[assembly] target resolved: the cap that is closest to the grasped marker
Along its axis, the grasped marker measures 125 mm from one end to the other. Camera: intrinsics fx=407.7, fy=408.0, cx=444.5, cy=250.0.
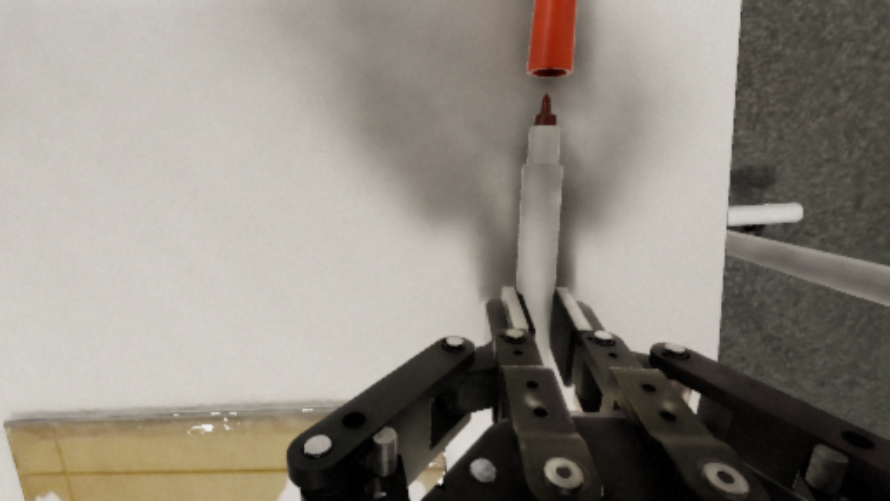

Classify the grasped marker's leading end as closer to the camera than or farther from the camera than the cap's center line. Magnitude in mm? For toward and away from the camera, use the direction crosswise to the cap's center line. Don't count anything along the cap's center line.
Can't tell exactly from this view: somewhere between 4 mm closer and 8 mm farther. A closer look or another angle would help.
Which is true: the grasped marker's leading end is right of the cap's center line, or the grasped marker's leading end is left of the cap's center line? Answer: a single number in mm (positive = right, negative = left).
0
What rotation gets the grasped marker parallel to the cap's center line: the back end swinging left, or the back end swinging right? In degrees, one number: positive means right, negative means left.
-1
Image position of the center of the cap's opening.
[549, 72]
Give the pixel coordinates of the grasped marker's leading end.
[546, 93]
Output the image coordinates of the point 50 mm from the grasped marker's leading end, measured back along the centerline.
[538, 228]
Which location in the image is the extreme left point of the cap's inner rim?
[532, 73]
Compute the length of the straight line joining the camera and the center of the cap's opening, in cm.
16.7 cm
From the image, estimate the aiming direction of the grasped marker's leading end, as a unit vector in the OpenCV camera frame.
[0.02, -0.99, -0.17]
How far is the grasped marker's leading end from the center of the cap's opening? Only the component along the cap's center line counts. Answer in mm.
7 mm
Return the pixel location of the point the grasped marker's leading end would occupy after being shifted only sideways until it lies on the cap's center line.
[547, 93]
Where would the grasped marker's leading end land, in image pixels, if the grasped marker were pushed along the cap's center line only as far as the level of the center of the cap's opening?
[548, 72]
